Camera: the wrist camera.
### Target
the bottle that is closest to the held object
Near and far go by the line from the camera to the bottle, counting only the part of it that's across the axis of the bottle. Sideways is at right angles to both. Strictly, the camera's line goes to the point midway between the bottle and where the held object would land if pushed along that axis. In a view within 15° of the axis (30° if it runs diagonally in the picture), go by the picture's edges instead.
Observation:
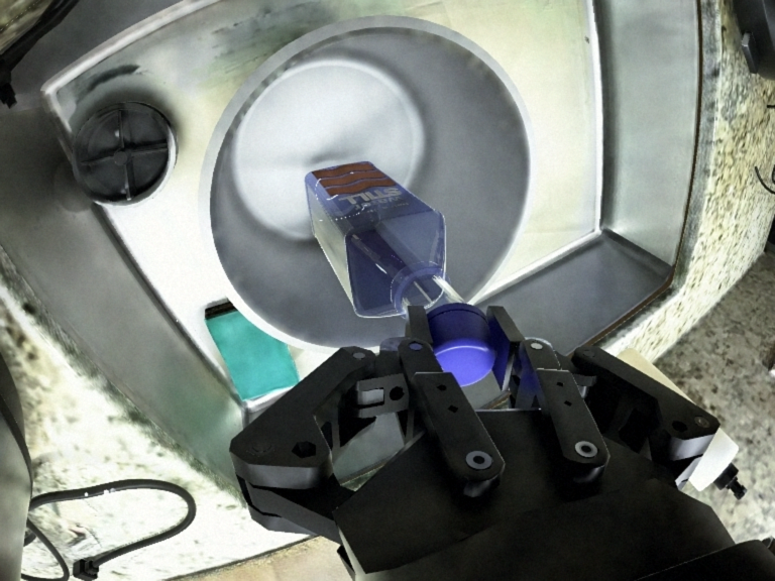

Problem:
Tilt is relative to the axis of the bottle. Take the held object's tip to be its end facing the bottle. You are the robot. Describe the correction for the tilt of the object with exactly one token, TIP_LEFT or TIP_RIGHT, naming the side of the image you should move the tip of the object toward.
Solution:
TIP_LEFT

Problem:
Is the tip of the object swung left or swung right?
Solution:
It's swung right.

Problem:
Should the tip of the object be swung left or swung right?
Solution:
It should be swung left.

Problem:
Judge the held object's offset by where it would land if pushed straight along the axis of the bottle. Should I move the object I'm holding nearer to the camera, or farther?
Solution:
I should move it farther.

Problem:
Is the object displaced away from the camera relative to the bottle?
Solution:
No

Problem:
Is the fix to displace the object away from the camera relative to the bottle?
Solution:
Yes
